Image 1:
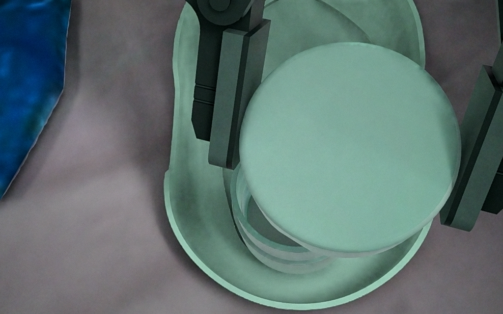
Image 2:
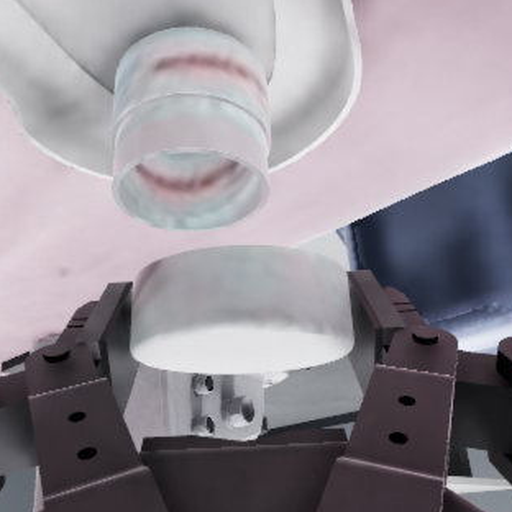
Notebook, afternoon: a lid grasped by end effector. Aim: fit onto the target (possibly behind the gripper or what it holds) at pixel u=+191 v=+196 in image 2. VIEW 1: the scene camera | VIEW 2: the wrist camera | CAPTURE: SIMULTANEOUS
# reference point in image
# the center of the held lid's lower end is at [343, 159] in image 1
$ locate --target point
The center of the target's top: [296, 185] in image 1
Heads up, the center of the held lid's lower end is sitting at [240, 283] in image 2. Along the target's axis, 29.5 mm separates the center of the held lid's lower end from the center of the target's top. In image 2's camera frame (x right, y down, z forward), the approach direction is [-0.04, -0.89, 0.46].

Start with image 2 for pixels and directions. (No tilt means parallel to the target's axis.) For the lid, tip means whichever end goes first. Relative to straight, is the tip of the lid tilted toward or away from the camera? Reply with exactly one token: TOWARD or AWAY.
TOWARD

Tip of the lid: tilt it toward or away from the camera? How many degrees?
Away, 5°
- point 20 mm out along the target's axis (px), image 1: [296, 166]
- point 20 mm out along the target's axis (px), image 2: [191, 257]
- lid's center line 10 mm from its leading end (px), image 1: [345, 149]

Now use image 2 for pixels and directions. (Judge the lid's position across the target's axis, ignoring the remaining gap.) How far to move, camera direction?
3.3 mm away from the camera.

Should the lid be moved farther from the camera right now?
Yes
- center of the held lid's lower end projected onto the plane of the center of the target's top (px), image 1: [336, 188]
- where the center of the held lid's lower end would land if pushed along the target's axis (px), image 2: [236, 189]
